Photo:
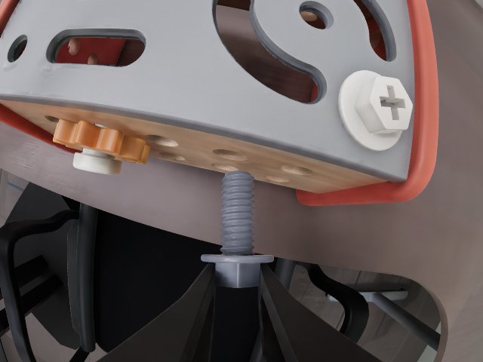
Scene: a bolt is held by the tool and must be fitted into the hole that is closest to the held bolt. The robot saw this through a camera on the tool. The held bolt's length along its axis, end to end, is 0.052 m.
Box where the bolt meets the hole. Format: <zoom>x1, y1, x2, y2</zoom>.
<zoom>150, 120, 340, 310</zoom>
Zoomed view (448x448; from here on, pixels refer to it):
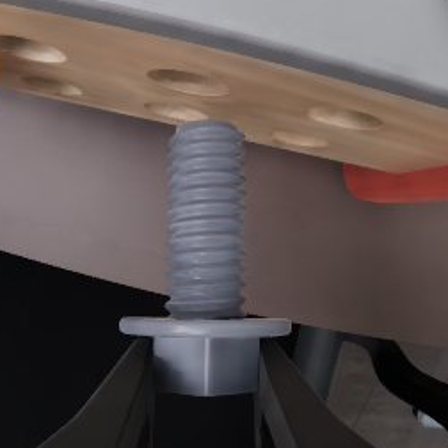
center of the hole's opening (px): (187, 82)
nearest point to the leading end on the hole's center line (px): (179, 122)
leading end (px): (209, 129)
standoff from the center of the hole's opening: 0.0085 m
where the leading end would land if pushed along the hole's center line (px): (217, 90)
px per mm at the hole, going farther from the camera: 1.2
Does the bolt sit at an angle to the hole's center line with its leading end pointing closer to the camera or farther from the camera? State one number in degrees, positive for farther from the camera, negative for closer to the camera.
10
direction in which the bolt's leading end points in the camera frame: [0.01, -0.95, 0.30]
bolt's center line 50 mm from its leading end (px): (207, 377)
